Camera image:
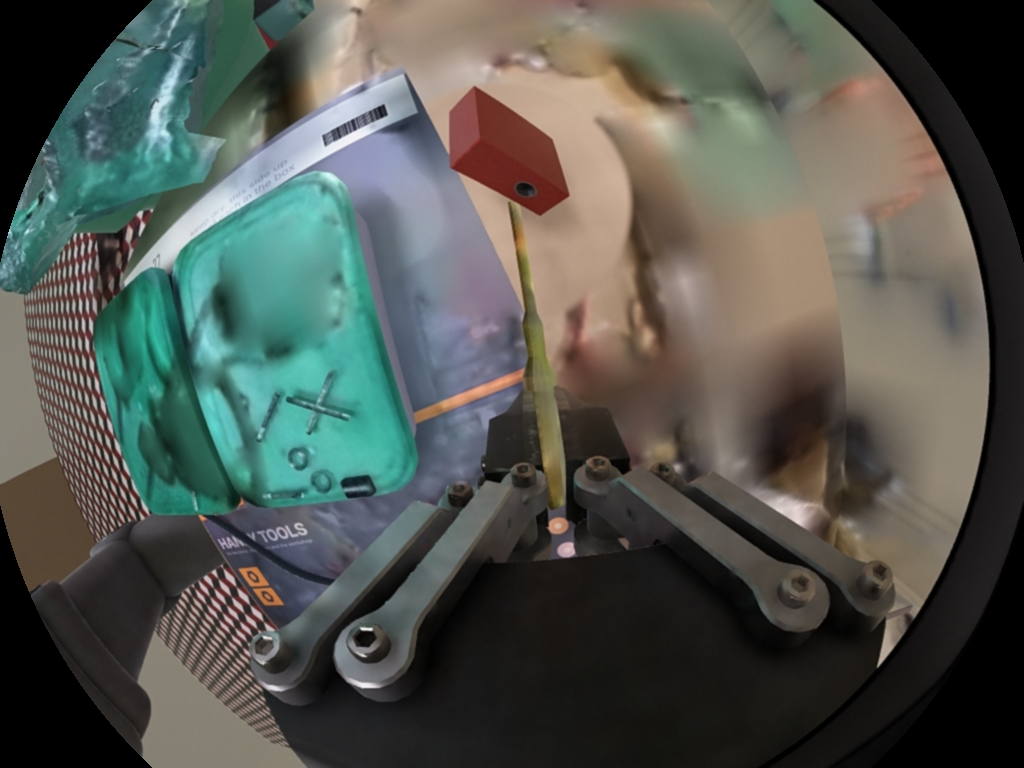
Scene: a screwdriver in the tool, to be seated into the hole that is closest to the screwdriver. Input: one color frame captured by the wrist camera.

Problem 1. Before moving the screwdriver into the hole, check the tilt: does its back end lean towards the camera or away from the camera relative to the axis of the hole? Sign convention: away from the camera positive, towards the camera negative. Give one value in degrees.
15.4

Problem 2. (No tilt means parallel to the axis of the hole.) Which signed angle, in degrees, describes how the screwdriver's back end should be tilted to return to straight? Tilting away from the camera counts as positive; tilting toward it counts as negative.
-15.4°

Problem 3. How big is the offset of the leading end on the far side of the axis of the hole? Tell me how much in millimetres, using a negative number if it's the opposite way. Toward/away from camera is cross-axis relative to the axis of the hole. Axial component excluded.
-5

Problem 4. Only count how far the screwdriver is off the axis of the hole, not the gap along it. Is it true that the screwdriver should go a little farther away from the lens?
Yes

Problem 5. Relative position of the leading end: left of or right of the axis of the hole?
left

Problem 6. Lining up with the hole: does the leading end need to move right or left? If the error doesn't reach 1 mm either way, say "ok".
right
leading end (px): (513, 203)
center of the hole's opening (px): (525, 189)
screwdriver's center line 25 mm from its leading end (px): (522, 259)
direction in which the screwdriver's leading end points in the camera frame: [-0.13, -0.99, -0.01]
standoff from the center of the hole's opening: 12 mm
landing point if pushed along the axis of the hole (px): (510, 184)
